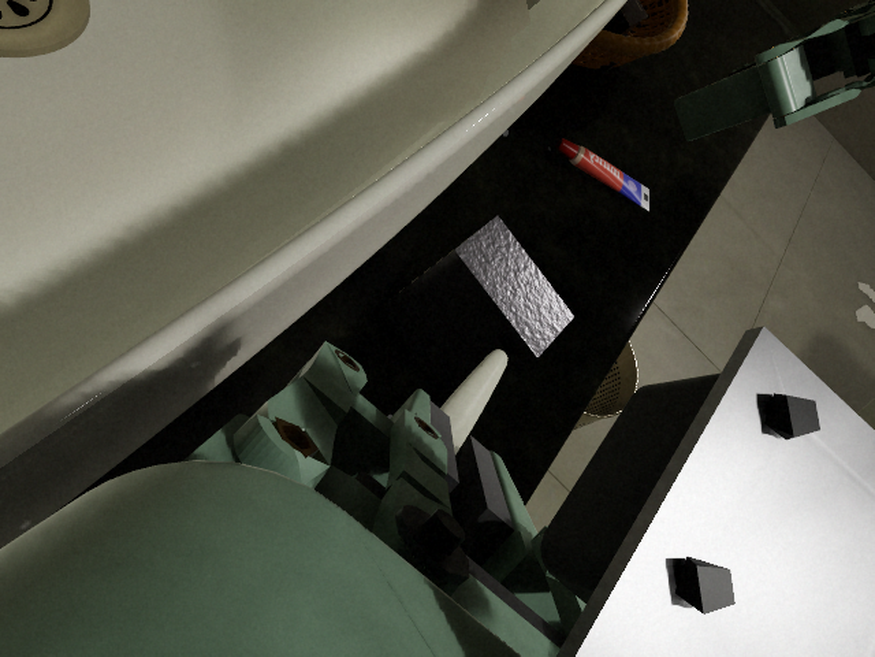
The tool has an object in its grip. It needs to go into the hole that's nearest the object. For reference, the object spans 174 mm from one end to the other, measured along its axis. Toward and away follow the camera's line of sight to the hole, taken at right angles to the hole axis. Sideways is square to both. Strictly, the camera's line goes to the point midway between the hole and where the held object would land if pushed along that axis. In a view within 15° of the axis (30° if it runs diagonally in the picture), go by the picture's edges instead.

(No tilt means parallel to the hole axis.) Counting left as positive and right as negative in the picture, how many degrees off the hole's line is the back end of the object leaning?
-6°

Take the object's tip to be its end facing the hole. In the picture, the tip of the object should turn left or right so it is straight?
right

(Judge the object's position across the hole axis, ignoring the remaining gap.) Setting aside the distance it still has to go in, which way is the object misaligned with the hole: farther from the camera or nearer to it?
Nearer

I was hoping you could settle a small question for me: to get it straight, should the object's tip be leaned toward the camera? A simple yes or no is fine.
Yes

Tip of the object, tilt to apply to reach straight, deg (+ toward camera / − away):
8°

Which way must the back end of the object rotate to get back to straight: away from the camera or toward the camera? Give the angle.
Away from the camera, 8°

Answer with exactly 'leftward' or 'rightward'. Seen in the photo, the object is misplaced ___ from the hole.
rightward
